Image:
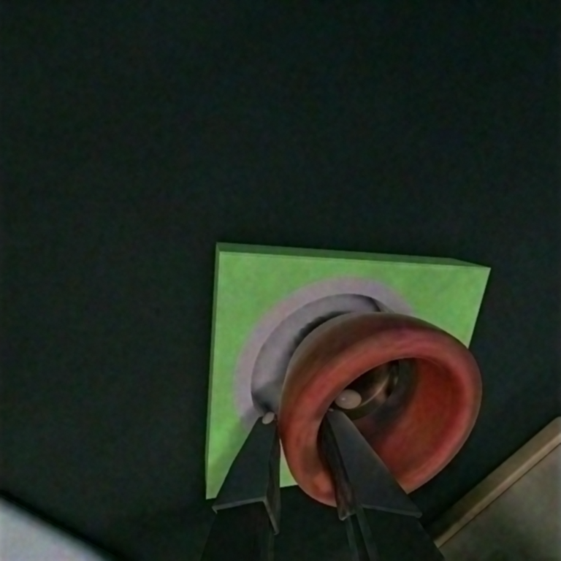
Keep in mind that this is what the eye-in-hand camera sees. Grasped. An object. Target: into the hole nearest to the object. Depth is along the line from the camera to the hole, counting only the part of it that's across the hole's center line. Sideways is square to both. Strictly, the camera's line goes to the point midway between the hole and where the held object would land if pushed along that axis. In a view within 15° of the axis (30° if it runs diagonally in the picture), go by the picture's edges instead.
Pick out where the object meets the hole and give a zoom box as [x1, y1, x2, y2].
[100, 180, 430, 510]
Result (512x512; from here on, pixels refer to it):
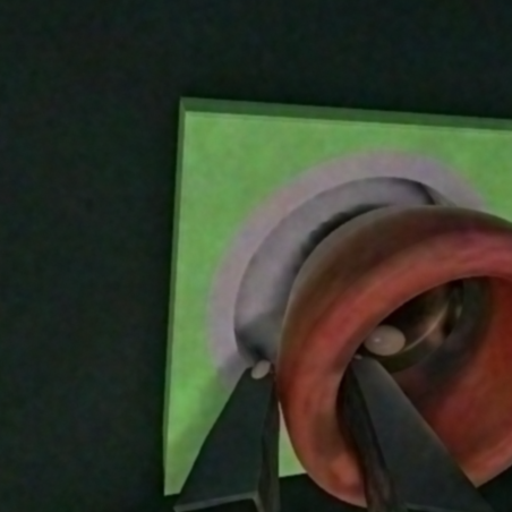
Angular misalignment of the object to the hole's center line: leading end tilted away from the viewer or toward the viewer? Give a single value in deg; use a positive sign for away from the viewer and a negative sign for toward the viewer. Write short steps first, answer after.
If it were straight, the object would be seen about 42° from end-on
It's seen about 44° from end-on
Its back end leans 44 - 42 = 2° away from the viewer, so its leading end points toward the viewer
Answer: -2
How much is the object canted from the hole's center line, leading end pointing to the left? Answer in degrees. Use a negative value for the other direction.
-2
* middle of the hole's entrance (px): (365, 303)
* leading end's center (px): (383, 296)
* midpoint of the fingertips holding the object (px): (306, 362)
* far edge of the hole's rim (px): (427, 378)
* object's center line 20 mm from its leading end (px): (423, 347)
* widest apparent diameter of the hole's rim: 268 px
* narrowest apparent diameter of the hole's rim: 214 px
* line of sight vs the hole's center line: 41°
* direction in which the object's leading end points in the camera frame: [-0.25, -0.31, 0.92]
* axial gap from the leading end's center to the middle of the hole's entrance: 2.5 mm
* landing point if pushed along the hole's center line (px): (379, 291)
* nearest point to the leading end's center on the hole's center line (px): (369, 308)
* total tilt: 3°
